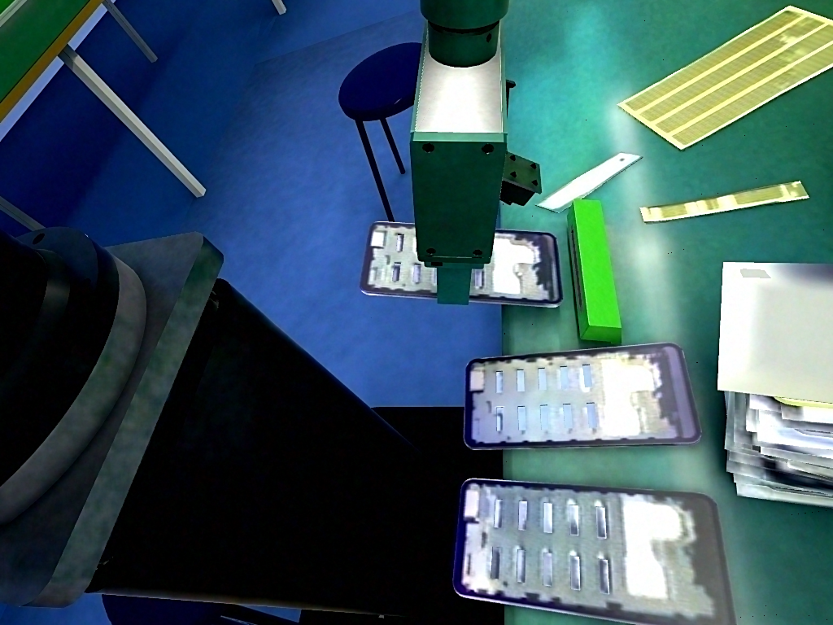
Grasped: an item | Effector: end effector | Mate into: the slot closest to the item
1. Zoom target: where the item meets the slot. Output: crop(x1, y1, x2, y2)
crop(400, 100, 710, 410)
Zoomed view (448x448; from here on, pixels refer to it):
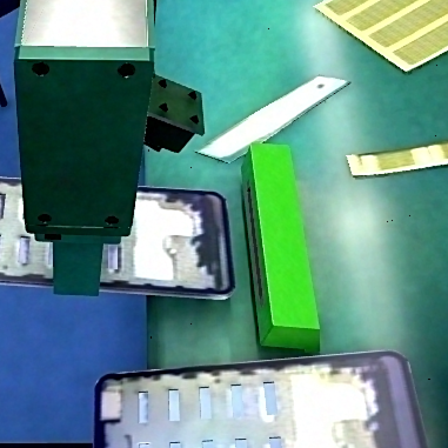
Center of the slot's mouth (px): (254, 240)
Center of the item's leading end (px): (231, 243)
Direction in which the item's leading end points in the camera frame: [1.00, 0.07, -0.03]
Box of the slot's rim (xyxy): [247, 186, 262, 299]
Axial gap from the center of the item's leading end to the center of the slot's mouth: 12.9 mm
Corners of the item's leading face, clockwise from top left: (227, 197), (236, 289), (235, 293), (225, 200)
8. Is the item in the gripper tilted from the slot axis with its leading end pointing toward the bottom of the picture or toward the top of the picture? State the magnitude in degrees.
Up, 0.4°
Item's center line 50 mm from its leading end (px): (144, 237)
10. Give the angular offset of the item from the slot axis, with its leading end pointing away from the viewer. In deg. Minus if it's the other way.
0.2
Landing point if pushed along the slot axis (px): (253, 245)
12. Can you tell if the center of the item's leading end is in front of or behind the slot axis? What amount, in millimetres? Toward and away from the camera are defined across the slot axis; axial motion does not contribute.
Hard to tell from this view: probably between 3.0 mm in front and 7.0 mm behind. I'd look again from closer, or from another side.
